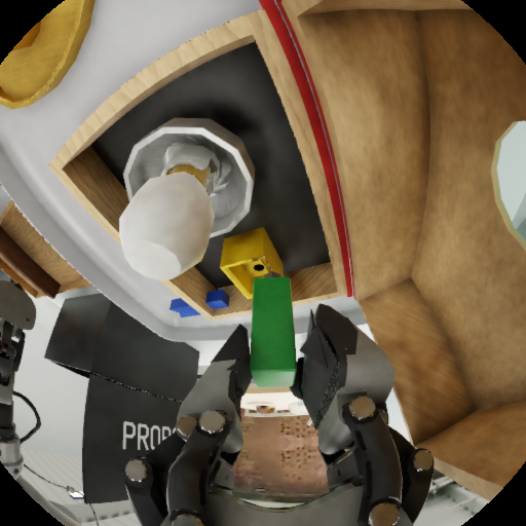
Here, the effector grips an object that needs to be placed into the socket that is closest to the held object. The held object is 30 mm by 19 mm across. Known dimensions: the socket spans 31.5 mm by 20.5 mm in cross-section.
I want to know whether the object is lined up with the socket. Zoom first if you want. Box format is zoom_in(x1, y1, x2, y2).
zoom_in(150, 200, 360, 410)
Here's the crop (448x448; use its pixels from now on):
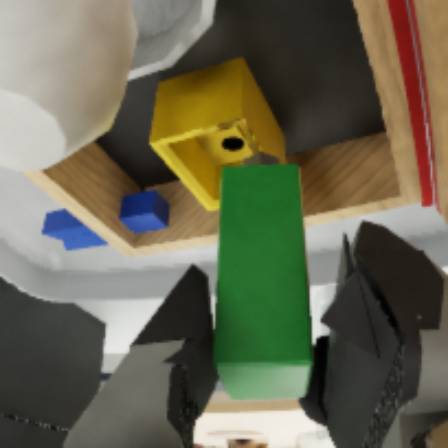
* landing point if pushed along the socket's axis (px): (261, 162)
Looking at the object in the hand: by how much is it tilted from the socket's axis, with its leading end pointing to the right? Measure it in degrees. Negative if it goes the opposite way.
1
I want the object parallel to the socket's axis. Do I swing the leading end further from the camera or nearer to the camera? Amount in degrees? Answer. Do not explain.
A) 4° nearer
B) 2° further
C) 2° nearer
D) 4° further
A
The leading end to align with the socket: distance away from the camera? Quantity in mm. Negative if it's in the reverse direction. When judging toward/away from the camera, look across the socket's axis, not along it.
4.3
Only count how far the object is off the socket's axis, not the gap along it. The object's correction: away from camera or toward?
Away from the camera.
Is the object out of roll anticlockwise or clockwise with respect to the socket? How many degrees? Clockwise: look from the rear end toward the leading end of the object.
clockwise, 17°
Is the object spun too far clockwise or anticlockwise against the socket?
clockwise
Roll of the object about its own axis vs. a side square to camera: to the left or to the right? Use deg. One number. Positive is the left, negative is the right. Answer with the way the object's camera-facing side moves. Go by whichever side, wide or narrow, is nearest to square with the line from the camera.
2
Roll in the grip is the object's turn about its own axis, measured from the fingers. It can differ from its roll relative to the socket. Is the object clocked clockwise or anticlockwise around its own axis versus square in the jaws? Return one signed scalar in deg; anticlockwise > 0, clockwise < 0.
2
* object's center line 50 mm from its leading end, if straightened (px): (266, 361)
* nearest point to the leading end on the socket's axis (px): (222, 186)
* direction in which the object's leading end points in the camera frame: [0.01, -0.72, 0.69]
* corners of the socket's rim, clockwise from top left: (160, 146), (237, 126), (278, 192), (211, 206)
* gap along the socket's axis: 5.0 mm
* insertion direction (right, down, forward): [0.00, -0.77, 0.64]
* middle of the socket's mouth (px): (223, 171)
